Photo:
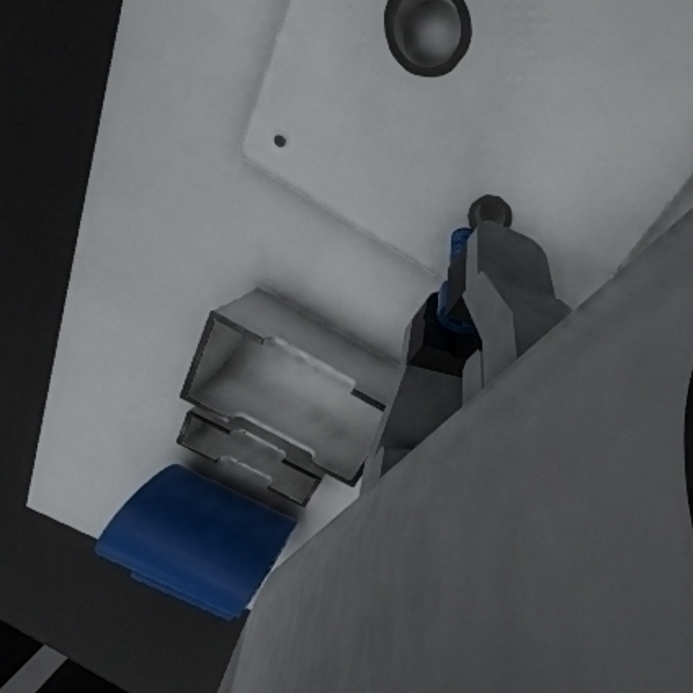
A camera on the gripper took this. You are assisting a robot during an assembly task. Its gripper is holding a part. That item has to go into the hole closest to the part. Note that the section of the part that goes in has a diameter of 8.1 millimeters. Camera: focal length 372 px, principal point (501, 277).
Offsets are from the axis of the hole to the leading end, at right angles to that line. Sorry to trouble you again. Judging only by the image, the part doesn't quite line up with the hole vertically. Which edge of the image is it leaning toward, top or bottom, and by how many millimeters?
Bottom, 5.3 mm
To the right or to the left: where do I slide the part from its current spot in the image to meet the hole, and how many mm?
To the right, 6.6 mm
